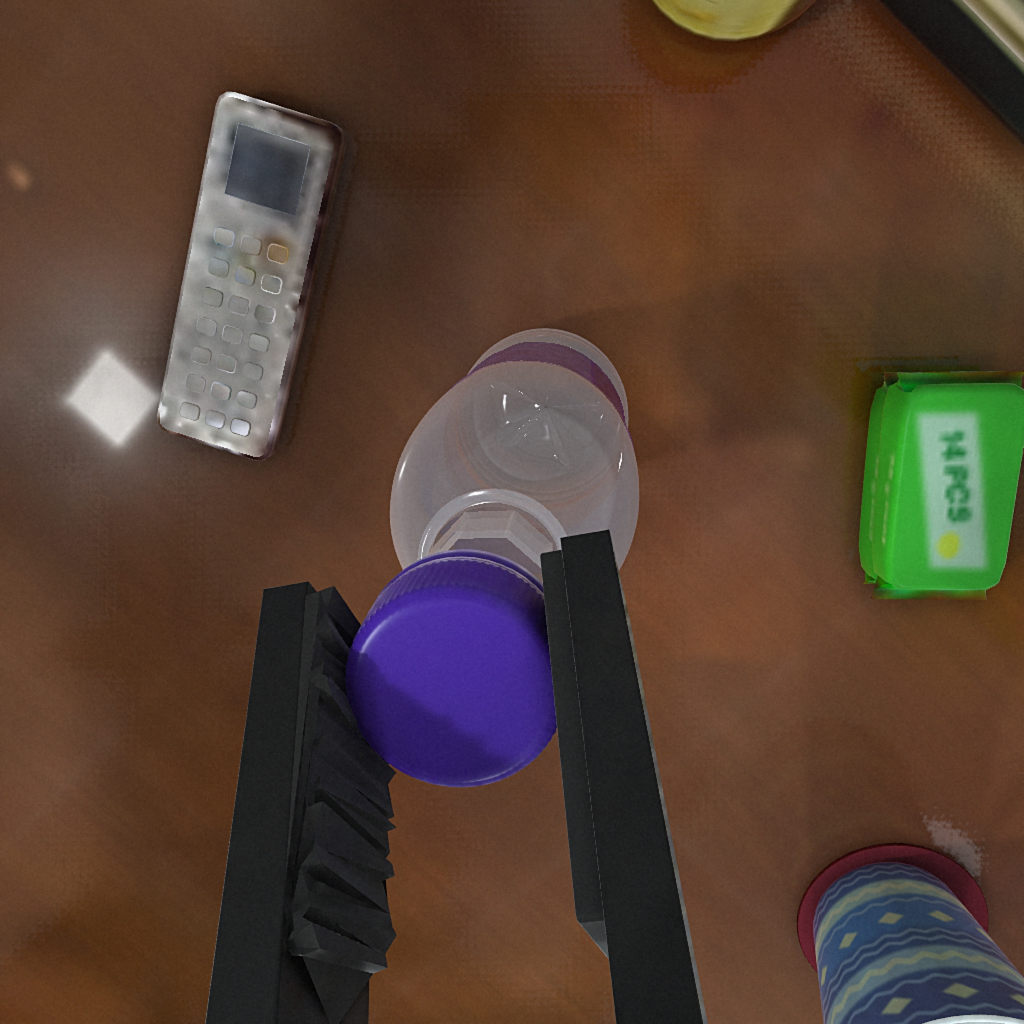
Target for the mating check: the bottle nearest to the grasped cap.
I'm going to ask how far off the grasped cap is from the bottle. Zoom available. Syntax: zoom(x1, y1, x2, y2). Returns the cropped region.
zoom(270, 450, 600, 780)
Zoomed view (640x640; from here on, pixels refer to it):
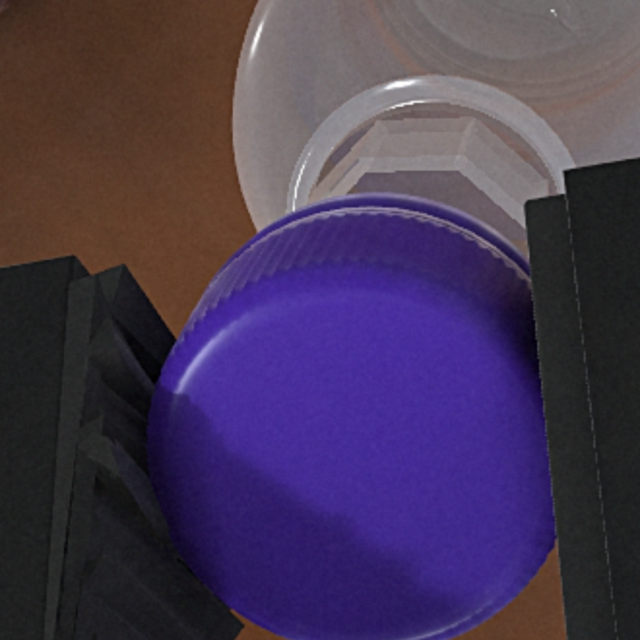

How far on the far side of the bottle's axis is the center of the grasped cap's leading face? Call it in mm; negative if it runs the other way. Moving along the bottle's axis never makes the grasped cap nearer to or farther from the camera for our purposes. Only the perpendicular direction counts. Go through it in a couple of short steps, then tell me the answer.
Leading end at (384, 373), bottle at (418, 276)
Gap along the axis ≈ 27.5 mm
Pushed straight on, it lands at (423, 253)
Its miss has a component of 23.7 px toward the camera
Scale that way ≈ 10.16 px/mm
Offset = 23.7 / 10.16 = 2.3 mm
Final answer: -2.3

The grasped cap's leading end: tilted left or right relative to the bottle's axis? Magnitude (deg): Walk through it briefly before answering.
Leading end at (384, 373)
10 mm back along its center line: (367, 431)
If it were straight, that would be at (366, 429)
The difference has a component of 1.8 px right
At about 13.96 px/mm, that's 1.8 / 13.96 = 0.1 mm
Its tail end leans asin(0.1 / 10) = 1° that way, so its leading end points left
Final answer: Left, 1°

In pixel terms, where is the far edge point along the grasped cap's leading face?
(331, 536)

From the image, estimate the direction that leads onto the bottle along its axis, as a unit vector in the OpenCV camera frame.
[0.08, -0.26, 0.96]

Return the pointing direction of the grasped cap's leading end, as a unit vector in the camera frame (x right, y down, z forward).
[0.07, -0.28, 0.96]

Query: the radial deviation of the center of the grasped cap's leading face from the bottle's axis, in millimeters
2.3 mm
